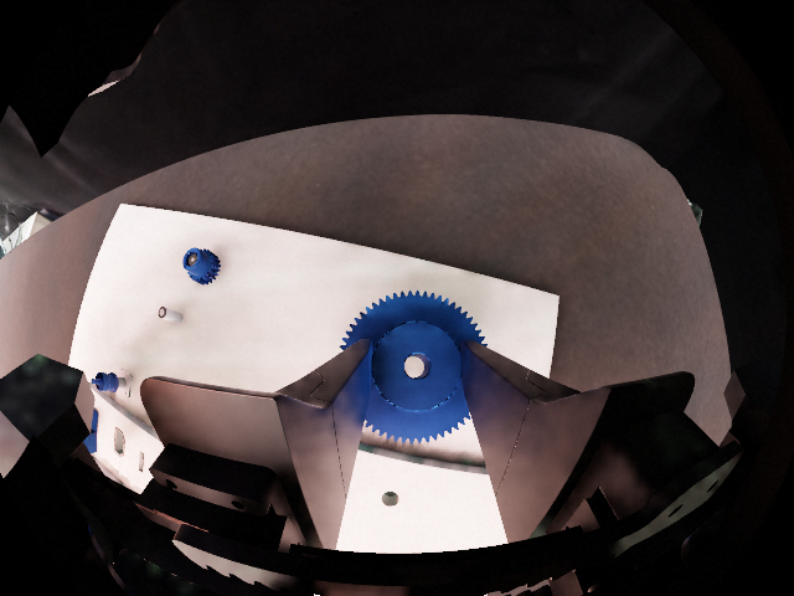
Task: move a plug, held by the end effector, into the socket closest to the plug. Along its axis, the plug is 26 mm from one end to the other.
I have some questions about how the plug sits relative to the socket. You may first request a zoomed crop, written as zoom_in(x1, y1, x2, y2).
zoom_in(50, 390, 180, 520)
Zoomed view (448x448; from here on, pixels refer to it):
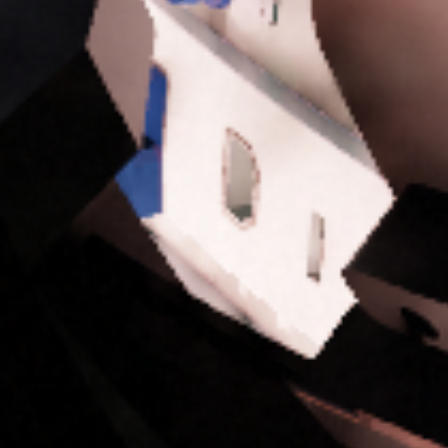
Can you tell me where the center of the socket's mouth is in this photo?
(239, 183)
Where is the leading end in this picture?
(154, 176)
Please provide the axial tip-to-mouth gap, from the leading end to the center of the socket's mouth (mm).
21.2 mm
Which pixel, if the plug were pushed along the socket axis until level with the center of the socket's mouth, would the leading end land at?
(224, 167)
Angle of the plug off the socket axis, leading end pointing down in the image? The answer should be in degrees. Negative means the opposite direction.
-5
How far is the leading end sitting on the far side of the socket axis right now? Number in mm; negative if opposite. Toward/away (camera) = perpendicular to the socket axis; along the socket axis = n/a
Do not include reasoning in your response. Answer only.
5.0
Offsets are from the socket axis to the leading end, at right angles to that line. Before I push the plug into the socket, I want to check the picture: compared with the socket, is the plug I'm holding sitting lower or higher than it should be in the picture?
higher
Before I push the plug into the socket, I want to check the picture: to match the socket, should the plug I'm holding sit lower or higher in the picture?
lower
